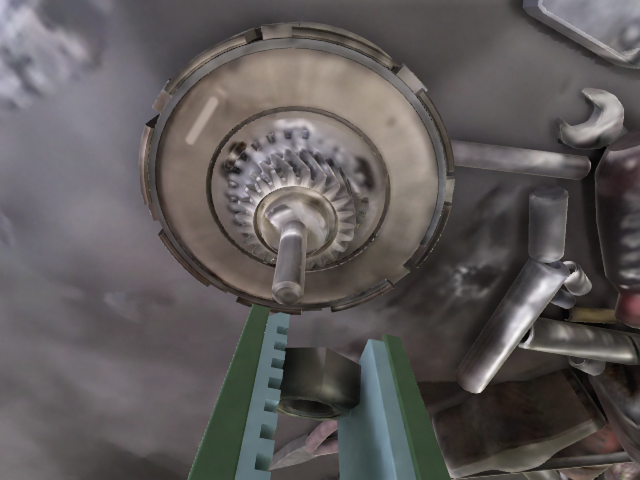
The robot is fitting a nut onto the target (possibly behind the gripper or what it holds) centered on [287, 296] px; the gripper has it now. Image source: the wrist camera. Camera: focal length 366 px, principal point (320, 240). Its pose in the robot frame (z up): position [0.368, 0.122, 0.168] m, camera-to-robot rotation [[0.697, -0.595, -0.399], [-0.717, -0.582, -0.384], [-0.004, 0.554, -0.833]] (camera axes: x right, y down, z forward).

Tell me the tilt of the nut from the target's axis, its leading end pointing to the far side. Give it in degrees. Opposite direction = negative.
-17

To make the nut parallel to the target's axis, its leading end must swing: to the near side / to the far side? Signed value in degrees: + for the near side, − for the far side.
-17

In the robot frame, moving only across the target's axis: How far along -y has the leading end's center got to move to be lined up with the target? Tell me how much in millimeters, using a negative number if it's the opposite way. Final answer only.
-0.4

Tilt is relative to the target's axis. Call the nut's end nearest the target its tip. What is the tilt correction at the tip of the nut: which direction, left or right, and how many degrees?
Left, 5°

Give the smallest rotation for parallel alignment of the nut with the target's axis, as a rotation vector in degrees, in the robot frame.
[-7, 16, 0]

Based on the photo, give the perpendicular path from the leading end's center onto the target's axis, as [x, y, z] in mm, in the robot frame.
[-11.4, 0.4, 0.0]

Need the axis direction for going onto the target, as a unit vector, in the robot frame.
[0.00, 0.00, -1.00]

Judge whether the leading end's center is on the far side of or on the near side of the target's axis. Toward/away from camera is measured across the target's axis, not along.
near side

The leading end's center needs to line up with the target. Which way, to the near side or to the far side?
far side
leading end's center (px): (314, 365)
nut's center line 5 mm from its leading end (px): (311, 390)
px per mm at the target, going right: 3.5
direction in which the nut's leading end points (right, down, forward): [0.12, -0.76, 0.64]
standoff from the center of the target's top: 29.2 mm
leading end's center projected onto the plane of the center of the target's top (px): (316, 274)
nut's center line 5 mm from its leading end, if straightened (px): (313, 387)
